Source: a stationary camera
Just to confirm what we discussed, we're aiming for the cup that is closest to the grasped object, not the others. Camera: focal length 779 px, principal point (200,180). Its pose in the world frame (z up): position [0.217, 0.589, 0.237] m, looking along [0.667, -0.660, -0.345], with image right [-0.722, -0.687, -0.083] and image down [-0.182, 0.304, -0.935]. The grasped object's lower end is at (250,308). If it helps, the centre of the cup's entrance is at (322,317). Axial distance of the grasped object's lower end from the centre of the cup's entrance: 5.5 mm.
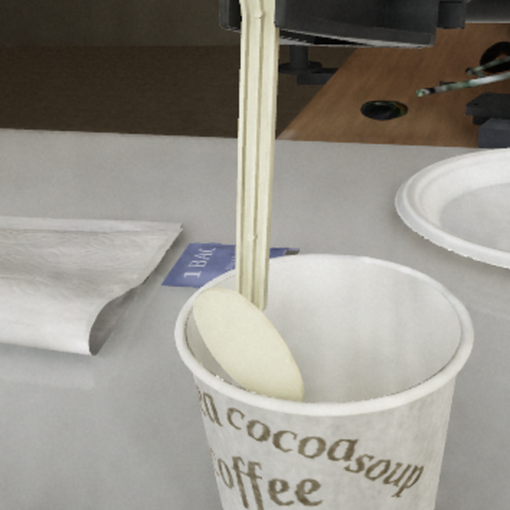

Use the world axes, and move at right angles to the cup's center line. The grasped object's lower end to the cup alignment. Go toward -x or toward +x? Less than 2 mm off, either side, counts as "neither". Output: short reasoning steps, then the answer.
Move to the right ≈ 21.3 mm, along [-0.78, -0.63, 0.00]
Move away from the viewer ≈ 2.8 mm, along [0.63, -0.78, 0.00]
x: 21.3 × -0.78 + 2.8 × 0.63 = -14.8 mm
=> -x

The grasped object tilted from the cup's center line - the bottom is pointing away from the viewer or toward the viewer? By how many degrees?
9° toward

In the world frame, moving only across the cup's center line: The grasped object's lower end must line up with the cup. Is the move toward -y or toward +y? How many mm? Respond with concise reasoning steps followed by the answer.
Move to the right ≈ 21.3 mm, along [-0.78, -0.63, 0.00]
Move away from the viewer ≈ 2.8 mm, along [0.63, -0.78, 0.00]
y: 21.3 × -0.63 + 2.8 × -0.78 = -15.6 mm
=> 15.6 mm -y

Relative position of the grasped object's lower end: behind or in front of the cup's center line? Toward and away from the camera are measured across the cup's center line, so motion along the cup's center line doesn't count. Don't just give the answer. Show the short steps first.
Bottom at (250,308), cup at (322,317)
Gap along the axis ≈ 5.5 mm
Pushed straight in, it lands at (251,324)
Its miss has a component of 4.9 px toward the viewer
Scale that way ≈ 1.72 px/mm
Offset = 4.9 / 1.72 = 2.8 mm
=> In front

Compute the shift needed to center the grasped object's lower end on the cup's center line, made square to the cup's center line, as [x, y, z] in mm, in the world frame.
[-14.8, -15.7, 0.0]

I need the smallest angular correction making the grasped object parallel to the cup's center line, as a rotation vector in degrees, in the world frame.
[-11, -2, 0]

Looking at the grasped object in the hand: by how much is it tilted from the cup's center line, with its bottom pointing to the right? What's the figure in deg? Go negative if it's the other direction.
-5

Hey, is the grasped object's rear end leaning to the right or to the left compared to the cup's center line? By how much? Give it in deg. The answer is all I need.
5° right
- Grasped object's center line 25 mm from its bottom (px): (253,227)
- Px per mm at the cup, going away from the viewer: 1.7
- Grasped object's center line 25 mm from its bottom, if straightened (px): (245,232)
